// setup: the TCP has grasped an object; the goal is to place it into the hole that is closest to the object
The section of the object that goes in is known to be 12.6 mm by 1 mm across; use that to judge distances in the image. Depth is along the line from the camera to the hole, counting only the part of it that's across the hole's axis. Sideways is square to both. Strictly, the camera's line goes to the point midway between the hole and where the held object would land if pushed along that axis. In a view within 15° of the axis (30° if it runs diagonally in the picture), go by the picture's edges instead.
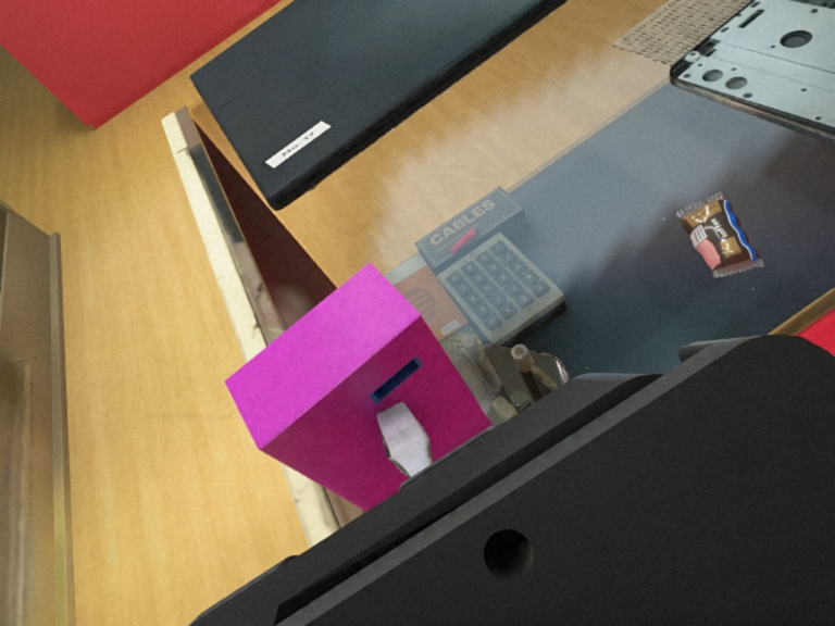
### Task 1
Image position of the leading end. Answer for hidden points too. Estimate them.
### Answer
(388, 406)
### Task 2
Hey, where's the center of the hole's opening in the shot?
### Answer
(396, 380)
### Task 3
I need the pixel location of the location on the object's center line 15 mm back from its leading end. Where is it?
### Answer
(406, 442)
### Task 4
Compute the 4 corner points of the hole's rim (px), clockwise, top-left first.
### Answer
(372, 393), (413, 358), (419, 366), (379, 400)
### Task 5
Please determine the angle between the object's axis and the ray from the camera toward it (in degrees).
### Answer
55
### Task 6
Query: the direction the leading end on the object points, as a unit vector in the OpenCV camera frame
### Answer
[-0.41, -0.62, 0.67]
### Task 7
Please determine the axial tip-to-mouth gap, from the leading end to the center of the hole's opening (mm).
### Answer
1.8
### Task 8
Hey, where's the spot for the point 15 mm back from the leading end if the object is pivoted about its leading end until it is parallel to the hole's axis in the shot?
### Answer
(413, 438)
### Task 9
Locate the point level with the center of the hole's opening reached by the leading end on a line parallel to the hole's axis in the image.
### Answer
(386, 403)
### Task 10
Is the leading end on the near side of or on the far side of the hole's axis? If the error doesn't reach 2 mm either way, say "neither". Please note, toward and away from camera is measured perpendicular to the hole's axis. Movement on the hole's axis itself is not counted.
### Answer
Far side
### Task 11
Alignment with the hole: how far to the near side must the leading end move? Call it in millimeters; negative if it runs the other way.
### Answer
+6.7
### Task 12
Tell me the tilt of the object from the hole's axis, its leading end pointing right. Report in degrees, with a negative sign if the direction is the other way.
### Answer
+9
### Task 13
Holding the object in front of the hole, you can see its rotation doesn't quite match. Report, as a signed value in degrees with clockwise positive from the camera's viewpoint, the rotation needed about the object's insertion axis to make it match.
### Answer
-7 degrees
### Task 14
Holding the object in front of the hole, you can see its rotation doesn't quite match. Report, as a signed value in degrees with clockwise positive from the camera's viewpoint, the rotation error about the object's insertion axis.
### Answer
+7 degrees
